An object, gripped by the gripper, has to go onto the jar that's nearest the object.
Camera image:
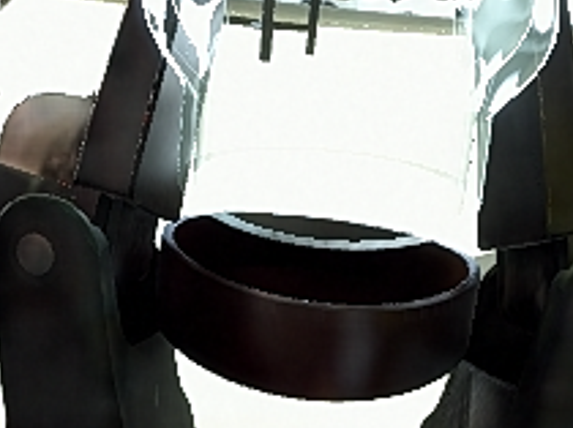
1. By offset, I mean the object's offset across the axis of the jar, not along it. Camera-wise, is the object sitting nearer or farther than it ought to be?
farther

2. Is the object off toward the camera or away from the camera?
away from the camera

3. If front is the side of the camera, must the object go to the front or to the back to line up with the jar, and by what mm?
To the front, 3.0 mm.

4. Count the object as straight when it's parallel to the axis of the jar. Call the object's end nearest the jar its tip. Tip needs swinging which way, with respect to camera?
Toward the camera.

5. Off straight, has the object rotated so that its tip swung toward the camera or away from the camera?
Away from the camera

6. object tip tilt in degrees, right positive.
2

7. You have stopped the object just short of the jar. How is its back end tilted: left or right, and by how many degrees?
Left, 2°

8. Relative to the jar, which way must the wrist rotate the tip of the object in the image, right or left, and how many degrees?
Left, 2 degrees
